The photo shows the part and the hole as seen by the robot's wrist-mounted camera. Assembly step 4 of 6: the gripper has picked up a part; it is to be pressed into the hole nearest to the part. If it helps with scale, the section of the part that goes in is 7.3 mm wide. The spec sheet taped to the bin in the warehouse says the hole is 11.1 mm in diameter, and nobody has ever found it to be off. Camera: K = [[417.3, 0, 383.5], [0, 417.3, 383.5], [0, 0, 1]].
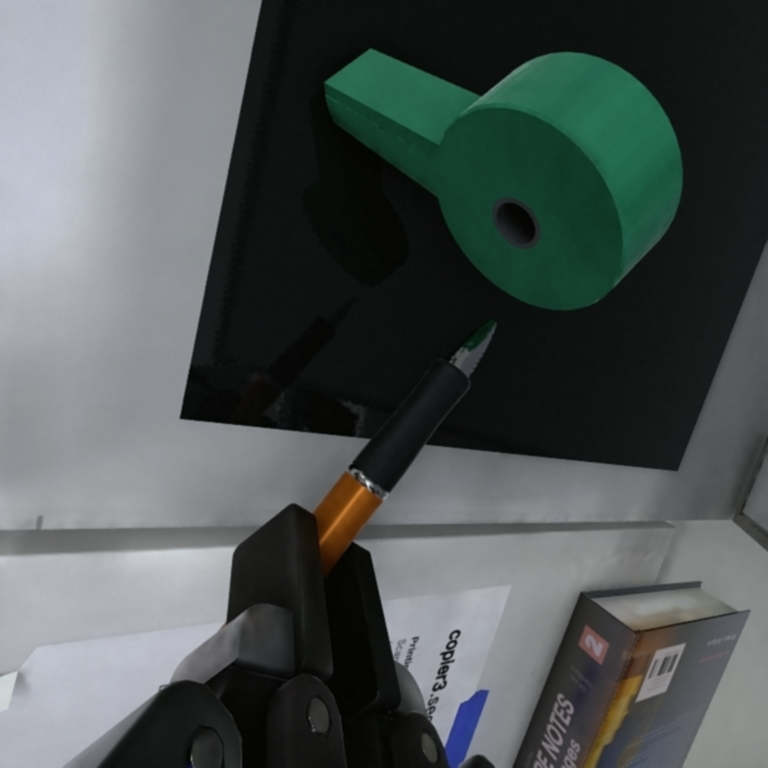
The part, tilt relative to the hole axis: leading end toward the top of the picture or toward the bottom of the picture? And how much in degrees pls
7° up
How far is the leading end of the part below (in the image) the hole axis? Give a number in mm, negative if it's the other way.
14.1
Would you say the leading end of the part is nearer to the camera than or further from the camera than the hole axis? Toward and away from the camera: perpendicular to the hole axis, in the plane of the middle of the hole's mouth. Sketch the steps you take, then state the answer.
Leading end at [492, 322], hole at [515, 224]
Gap along the axis ≈ 12.3 mm
Pushed straight in, it lands at [522, 293]
Its miss has a component of 43.3 px further from the camera
Scale that way ≈ 2.39 px/mm
Offset = 43.3 / 2.39 = 18.1 mm
=> further
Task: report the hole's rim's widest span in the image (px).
47
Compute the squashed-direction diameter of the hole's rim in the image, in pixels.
31
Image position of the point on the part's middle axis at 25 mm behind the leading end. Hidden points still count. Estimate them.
[437, 392]
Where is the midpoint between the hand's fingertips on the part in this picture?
[303, 551]
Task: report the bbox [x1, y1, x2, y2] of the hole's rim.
[496, 202, 535, 244]
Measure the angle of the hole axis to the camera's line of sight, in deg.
53
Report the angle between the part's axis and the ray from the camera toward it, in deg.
65
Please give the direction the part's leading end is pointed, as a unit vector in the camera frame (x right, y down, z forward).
[0.62, -0.76, 0.17]
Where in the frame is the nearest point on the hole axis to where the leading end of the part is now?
[480, 256]
